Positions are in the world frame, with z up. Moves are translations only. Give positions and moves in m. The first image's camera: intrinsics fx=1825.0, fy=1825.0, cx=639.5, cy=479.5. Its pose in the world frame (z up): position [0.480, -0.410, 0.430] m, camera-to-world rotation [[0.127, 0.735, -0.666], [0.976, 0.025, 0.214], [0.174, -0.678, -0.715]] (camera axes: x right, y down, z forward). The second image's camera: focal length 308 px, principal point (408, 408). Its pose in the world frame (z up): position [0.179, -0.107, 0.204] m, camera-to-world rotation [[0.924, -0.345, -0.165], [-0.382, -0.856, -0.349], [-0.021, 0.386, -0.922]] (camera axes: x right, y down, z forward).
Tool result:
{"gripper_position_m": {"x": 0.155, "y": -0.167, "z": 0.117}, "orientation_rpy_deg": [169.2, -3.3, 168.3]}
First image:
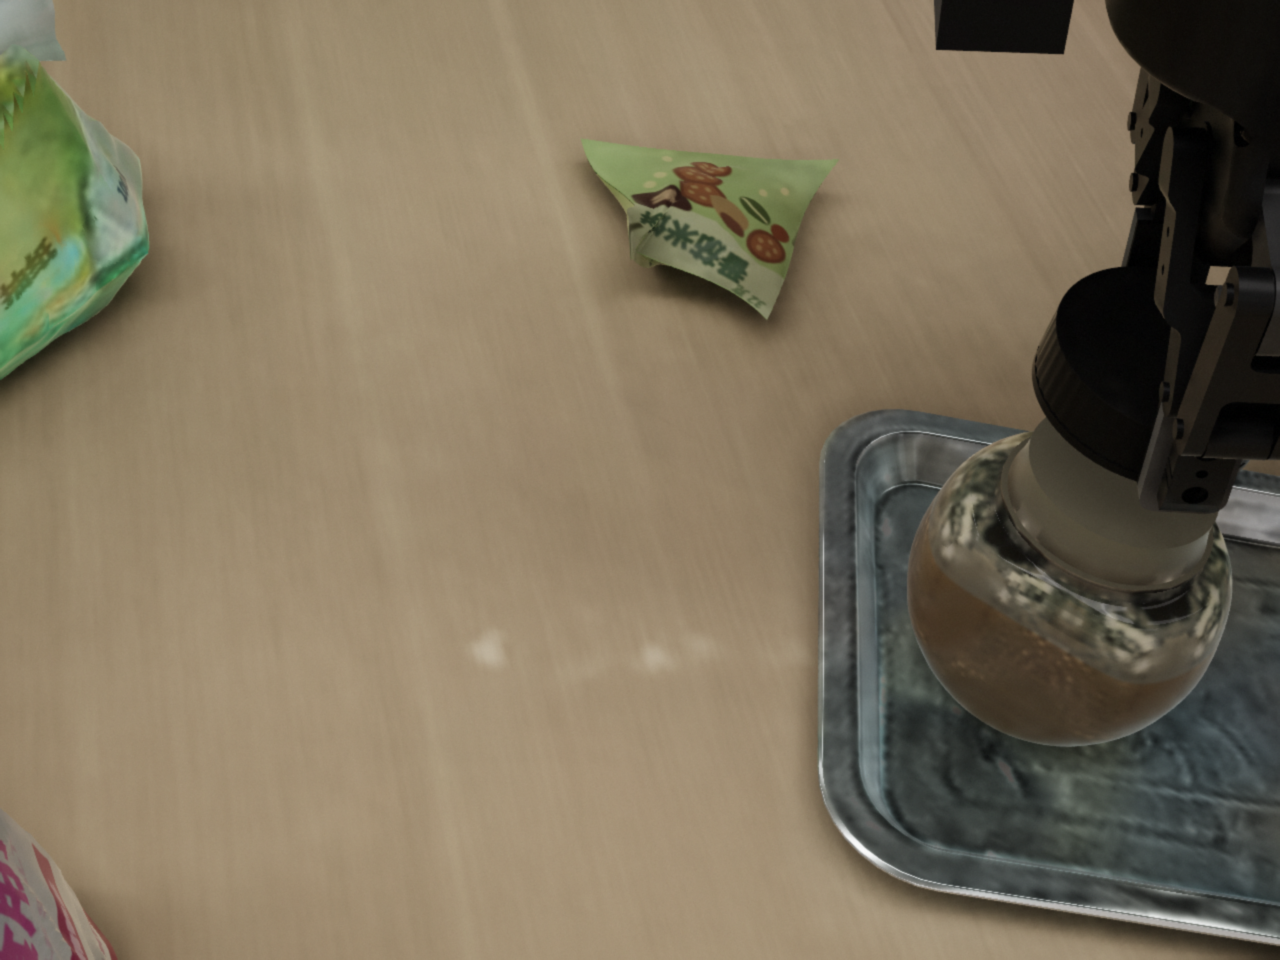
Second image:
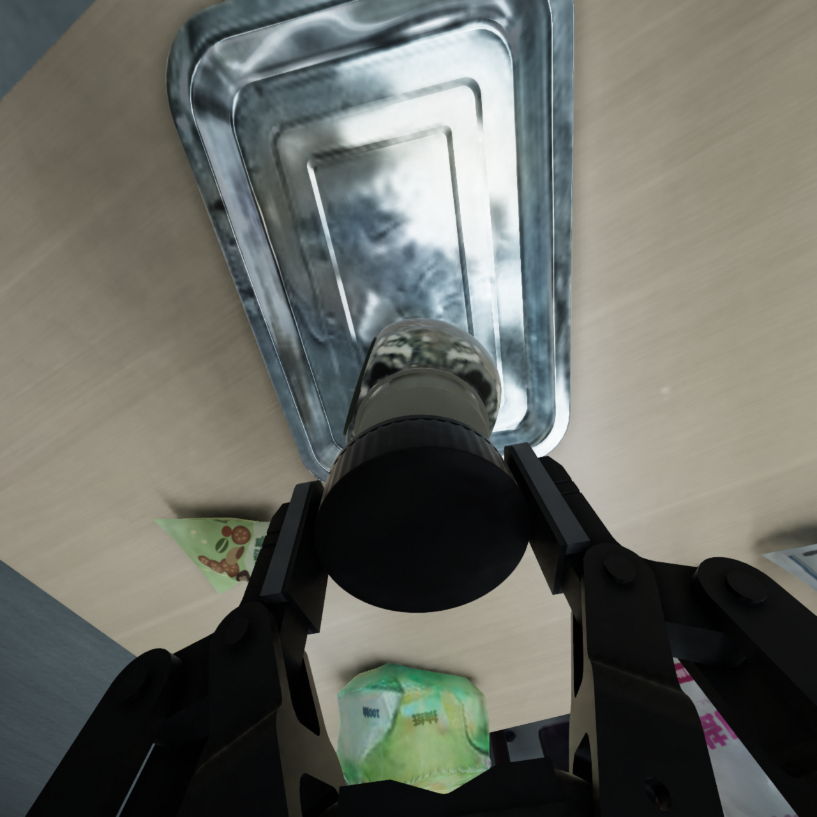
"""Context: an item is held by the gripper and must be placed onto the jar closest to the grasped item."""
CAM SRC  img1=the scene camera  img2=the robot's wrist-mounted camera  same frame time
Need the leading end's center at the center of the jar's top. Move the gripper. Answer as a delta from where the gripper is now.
{"x": 0.003, "y": 0.003, "z": -0.026}

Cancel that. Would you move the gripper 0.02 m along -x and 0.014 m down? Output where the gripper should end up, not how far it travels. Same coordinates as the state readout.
{"x": 0.135, "y": -0.167, "z": 0.103}
